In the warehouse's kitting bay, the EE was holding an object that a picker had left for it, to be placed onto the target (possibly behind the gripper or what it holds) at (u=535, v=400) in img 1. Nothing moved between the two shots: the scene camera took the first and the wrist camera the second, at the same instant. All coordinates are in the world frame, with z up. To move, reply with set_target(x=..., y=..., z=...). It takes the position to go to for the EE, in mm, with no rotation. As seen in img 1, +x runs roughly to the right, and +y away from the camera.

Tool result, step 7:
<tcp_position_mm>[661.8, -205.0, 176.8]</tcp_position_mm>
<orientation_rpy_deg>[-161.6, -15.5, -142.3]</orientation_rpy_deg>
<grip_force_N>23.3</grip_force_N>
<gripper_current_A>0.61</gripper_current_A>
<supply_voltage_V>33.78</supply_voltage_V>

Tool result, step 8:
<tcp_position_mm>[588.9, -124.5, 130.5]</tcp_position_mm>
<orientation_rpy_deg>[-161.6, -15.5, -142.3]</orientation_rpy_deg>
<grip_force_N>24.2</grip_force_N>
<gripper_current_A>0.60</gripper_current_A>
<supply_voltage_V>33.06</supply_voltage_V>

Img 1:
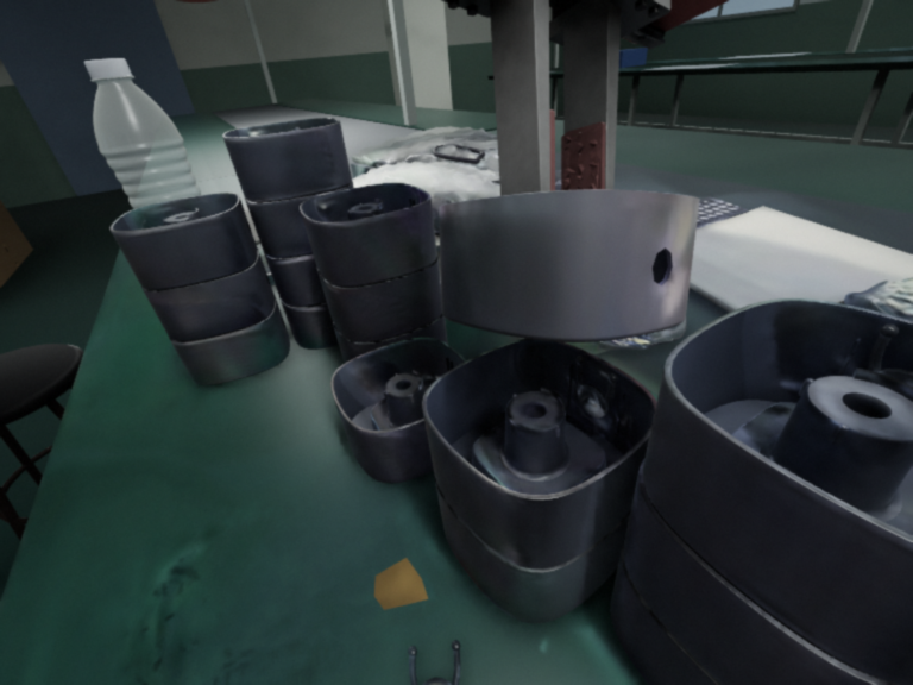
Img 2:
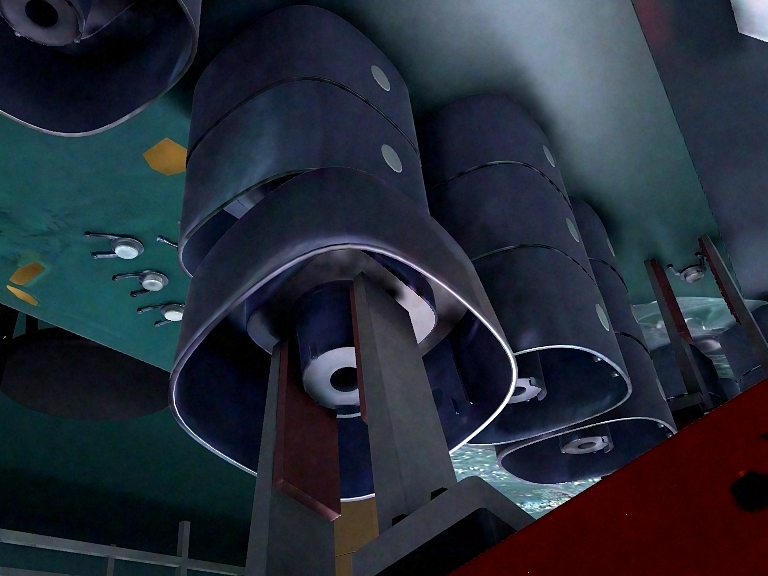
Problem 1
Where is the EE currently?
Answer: [588.9, -124.5, 130.5]
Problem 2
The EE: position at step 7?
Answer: [661.8, -205.0, 176.8]
